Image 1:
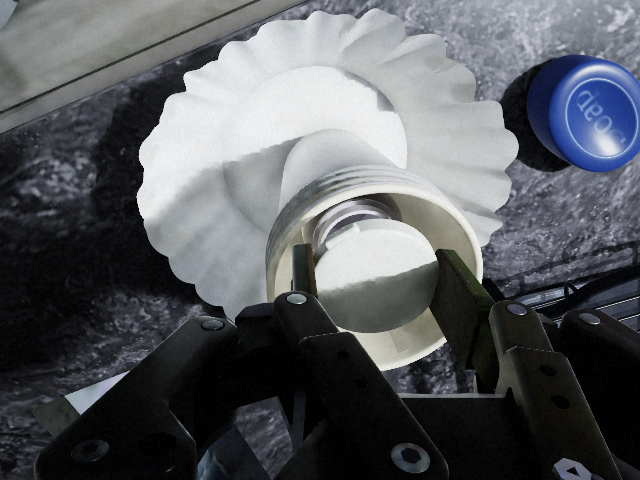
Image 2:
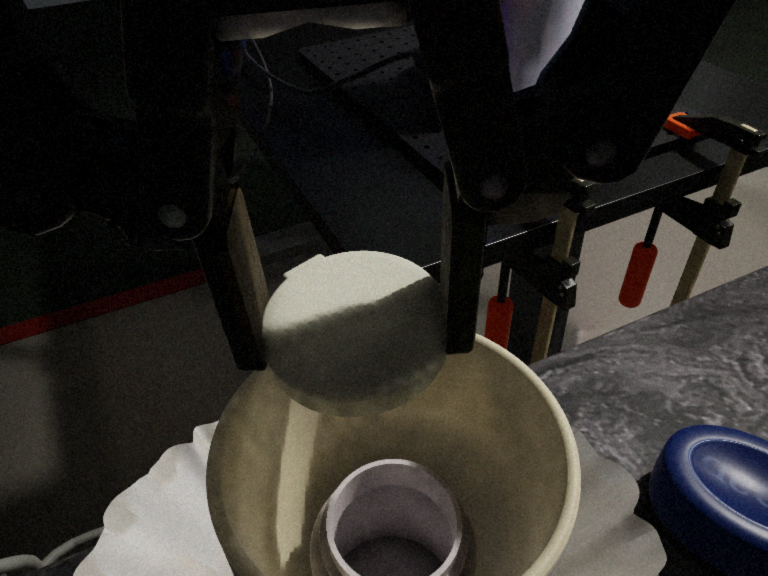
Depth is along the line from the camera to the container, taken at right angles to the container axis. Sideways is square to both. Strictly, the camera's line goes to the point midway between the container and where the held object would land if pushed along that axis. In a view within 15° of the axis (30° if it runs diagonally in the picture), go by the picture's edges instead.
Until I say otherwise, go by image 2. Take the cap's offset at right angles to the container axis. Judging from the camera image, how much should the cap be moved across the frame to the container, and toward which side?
6.5 mm toward the right
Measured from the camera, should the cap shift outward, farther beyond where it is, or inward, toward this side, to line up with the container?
Inward
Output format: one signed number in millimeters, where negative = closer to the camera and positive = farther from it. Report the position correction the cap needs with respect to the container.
-17.5
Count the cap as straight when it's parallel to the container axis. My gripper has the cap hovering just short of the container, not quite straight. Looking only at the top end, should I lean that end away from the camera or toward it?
Away from the camera.
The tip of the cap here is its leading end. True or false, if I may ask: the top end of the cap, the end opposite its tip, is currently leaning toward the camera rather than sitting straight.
True
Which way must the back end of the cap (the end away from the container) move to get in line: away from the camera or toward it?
Away from the camera
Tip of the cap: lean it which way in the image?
Left
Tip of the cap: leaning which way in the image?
Right
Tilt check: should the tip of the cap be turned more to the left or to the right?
left
